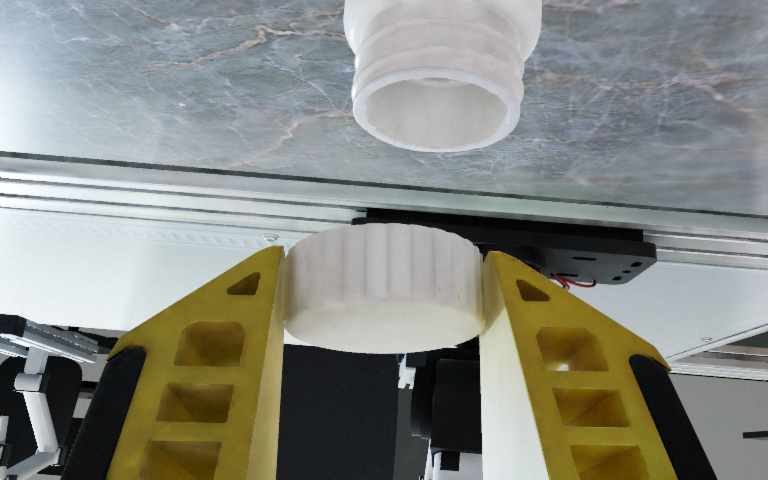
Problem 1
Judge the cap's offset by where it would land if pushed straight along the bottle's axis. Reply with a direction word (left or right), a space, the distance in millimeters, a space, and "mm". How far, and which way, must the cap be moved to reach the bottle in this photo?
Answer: right 9 mm
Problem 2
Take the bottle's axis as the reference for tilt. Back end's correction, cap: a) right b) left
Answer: b
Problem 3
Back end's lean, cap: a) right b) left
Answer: a
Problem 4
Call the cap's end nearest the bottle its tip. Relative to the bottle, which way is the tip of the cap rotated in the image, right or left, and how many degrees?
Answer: Left, 5 degrees
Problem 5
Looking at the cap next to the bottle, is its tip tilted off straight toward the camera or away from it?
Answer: Its tip is tilted off away from the camera.
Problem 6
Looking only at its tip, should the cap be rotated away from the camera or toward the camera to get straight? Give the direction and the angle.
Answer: Toward the camera, 5°
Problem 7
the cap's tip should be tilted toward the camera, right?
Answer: yes
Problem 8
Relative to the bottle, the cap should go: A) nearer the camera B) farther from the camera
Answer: A
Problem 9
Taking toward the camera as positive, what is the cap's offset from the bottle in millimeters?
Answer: -9 mm
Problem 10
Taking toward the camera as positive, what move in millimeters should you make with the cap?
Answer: 9 mm
